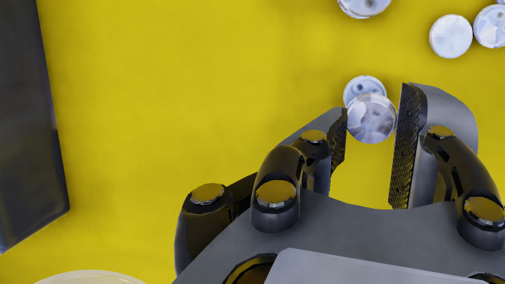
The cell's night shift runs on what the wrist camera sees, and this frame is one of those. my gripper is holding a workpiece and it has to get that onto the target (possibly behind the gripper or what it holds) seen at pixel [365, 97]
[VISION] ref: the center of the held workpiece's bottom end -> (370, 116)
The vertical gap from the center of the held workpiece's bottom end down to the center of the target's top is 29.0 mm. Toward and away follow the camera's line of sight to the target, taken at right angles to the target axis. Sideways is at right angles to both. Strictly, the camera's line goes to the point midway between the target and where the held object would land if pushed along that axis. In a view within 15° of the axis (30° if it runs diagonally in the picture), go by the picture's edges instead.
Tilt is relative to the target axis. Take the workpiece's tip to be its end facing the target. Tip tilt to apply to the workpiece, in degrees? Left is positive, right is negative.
+10°
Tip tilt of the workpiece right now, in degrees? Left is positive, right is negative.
-10°
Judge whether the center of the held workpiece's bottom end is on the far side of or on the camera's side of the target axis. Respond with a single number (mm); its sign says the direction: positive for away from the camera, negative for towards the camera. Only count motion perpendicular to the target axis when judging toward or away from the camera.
0.3
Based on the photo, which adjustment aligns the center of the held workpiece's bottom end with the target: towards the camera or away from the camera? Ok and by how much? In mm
Towards, 0.3 mm
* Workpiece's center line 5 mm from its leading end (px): (370, 121)
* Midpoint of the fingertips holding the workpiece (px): (370, 120)
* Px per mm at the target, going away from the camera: 1.6
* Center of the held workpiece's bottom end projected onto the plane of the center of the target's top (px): (363, 99)
